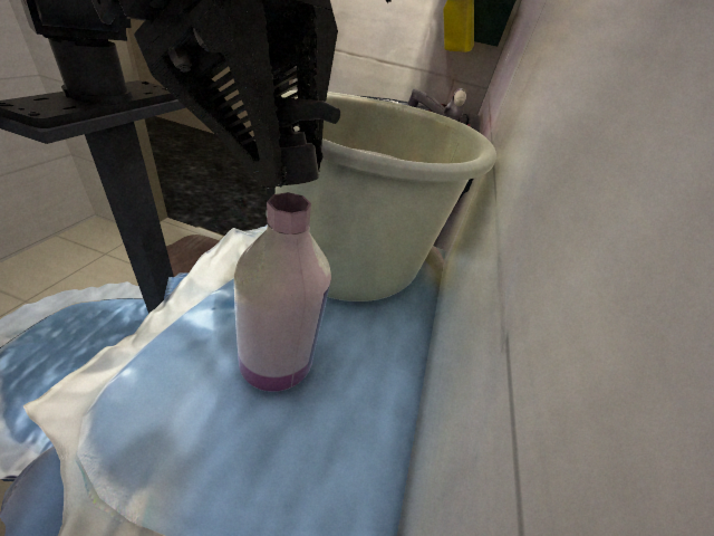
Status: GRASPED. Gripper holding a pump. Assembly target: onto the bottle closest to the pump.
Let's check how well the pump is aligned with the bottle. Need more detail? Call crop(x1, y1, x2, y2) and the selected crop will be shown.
crop(220, 60, 410, 250)
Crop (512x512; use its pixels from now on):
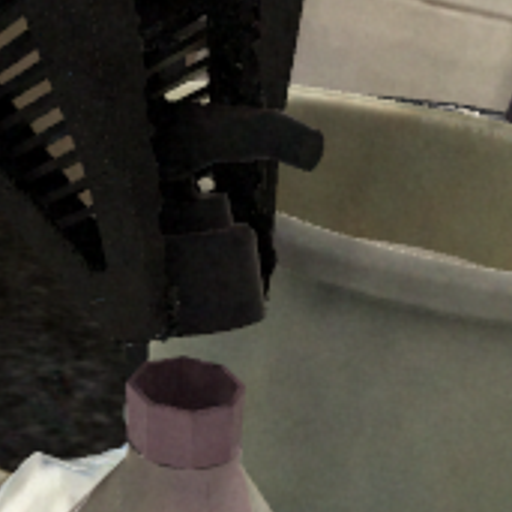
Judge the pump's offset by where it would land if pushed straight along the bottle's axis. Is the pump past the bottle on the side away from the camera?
Yes
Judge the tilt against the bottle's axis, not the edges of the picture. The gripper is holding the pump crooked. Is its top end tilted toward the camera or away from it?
away
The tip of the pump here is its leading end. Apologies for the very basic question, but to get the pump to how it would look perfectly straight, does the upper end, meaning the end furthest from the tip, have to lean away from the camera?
No
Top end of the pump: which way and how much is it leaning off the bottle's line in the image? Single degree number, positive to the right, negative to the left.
-12°
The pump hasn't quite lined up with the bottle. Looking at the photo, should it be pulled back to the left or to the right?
It should be pulled back to the left.
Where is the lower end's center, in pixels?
(195, 322)
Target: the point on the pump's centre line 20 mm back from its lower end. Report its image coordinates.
(180, 223)
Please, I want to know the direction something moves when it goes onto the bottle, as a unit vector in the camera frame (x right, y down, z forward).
[-0.17, 0.76, 0.63]
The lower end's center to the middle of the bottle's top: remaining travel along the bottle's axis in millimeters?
11.2 mm
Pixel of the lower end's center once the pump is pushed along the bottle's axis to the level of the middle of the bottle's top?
(193, 368)
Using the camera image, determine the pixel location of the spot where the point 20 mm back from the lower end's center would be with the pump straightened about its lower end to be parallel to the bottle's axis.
(200, 229)
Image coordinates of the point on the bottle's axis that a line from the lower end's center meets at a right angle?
(189, 336)
